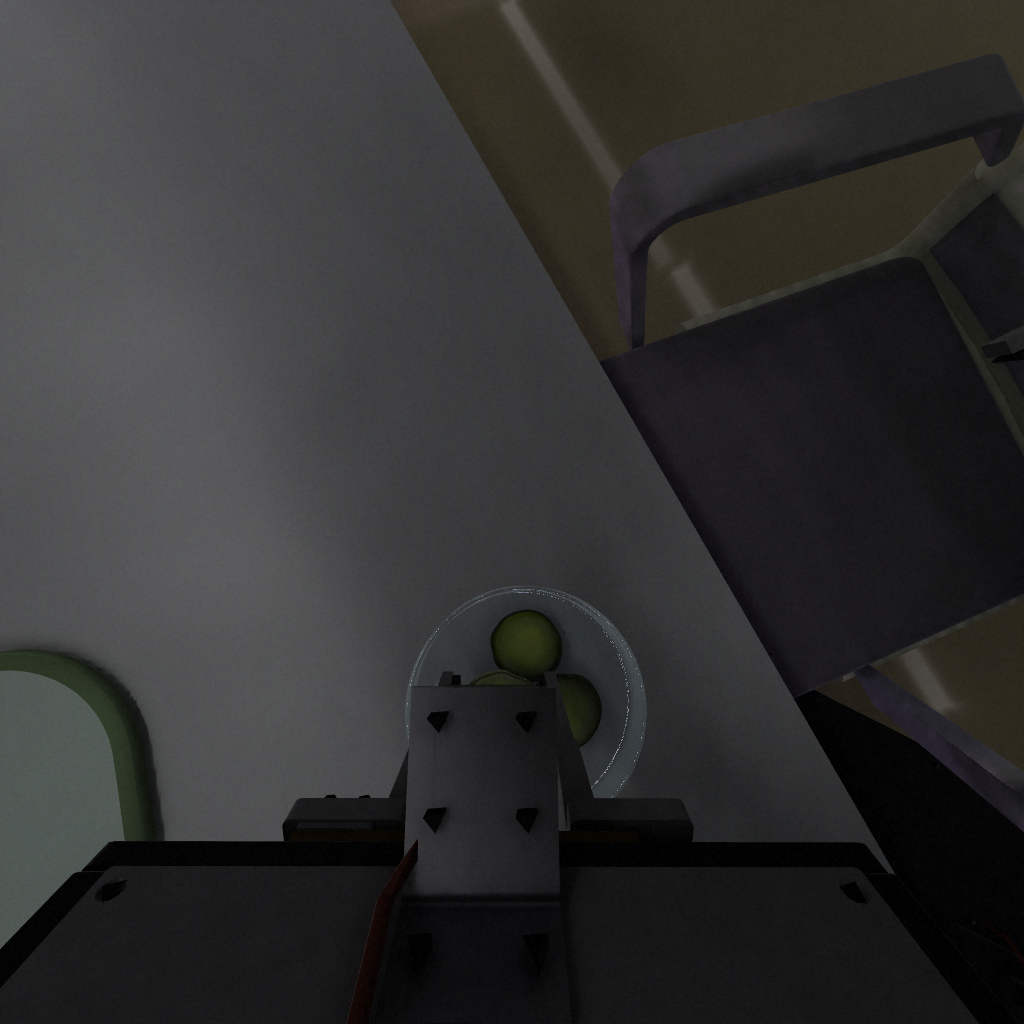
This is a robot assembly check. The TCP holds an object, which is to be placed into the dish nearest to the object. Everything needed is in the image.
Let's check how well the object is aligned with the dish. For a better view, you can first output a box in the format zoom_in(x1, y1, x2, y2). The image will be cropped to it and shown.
zoom_in(220, 420, 770, 970)
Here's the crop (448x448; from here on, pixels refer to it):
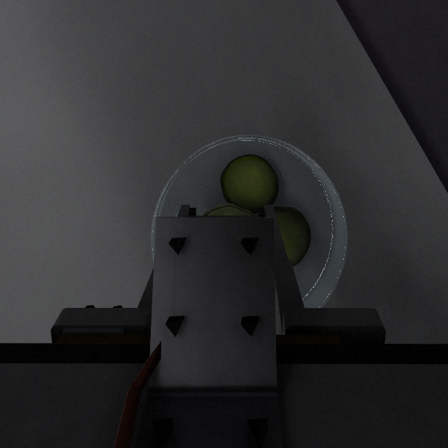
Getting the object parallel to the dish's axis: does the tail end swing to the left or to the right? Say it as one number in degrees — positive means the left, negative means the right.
-4
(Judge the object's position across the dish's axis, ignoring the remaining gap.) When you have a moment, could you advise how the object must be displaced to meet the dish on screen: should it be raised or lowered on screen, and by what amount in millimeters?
Lowered, 1 mm
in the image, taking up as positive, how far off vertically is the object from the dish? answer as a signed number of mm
+1 mm
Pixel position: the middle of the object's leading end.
(227, 235)
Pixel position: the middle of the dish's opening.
(250, 235)
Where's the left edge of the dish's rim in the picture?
(154, 237)
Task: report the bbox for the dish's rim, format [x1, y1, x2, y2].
[154, 139, 344, 339]
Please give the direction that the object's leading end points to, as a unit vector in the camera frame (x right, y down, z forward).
[0.00, 0.16, 0.99]
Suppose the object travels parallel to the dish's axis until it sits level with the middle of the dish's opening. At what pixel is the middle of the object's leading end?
(227, 233)
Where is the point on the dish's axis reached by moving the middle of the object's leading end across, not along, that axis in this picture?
(251, 236)
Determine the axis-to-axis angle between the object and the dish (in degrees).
4°
